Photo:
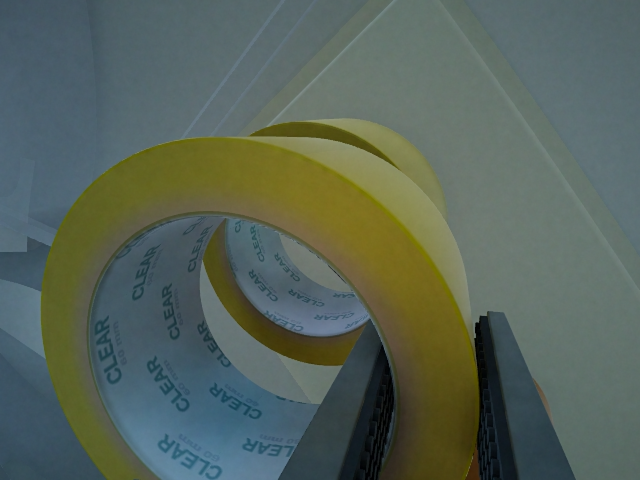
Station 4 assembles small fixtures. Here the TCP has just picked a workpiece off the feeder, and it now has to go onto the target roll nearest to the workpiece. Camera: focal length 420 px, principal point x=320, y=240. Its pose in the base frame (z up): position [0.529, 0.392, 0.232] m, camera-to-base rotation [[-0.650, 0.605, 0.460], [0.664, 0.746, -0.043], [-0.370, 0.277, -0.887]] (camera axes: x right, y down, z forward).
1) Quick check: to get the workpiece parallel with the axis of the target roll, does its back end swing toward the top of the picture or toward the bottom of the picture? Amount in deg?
4° down
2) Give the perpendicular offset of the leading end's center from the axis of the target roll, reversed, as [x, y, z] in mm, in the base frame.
[6.3, -14.2, 0.0]
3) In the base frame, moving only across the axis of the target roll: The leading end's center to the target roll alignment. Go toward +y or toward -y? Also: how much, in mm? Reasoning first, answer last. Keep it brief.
Move to the right ≈ -14.5 mm, along [-0.70, 0.71, 0.00]
Move toward the bottom of the picture ≈ -5.4 mm, along [0.71, 0.70, 0.00]
y: -14.5 × 0.71 + -5.4 × 0.7 = -14.1 mm
=> 14.1 mm -y
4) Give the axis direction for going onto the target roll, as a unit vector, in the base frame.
[0.00, 0.00, -1.00]
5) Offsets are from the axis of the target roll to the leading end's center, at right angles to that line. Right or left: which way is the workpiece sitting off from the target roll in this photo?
right
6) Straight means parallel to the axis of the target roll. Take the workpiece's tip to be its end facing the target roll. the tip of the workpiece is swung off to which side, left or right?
left
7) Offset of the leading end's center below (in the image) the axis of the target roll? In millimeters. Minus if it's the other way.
5.4
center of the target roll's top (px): x=303, y=253
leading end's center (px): x=304, y=296
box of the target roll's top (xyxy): [197, 122, 434, 365]
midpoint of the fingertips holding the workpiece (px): x=437, y=345
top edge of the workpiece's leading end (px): x=305, y=137
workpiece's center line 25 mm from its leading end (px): x=279, y=323
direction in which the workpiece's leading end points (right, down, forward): [0.29, -0.23, 0.93]
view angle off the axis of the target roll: 30°
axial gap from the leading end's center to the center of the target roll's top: 32.2 mm
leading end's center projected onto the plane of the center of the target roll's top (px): x=333, y=268
